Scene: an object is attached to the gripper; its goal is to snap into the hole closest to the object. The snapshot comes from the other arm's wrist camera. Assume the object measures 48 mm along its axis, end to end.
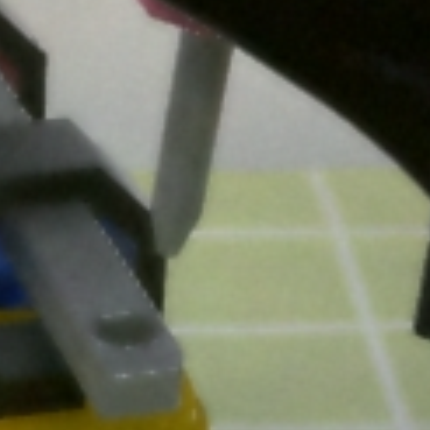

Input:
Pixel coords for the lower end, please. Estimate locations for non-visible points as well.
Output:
(167, 255)

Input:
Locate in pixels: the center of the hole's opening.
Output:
(125, 327)

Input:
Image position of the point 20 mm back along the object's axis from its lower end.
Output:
(201, 67)

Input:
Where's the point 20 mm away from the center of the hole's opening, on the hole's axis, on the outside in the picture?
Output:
(136, 148)

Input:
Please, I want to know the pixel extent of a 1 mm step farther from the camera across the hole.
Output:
4.6

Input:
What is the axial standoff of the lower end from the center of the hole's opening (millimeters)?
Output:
9.1 mm

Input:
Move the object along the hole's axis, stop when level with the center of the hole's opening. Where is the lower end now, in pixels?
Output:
(162, 334)

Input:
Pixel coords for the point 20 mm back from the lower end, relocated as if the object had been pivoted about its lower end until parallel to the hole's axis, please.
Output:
(180, 67)

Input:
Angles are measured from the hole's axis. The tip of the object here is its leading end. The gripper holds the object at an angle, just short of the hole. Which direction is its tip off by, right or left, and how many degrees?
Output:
Left, 6.0 degrees

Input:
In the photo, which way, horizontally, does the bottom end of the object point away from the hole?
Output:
Left

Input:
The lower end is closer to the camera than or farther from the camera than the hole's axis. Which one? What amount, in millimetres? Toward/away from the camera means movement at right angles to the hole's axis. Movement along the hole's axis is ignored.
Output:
closer, 1.1 mm
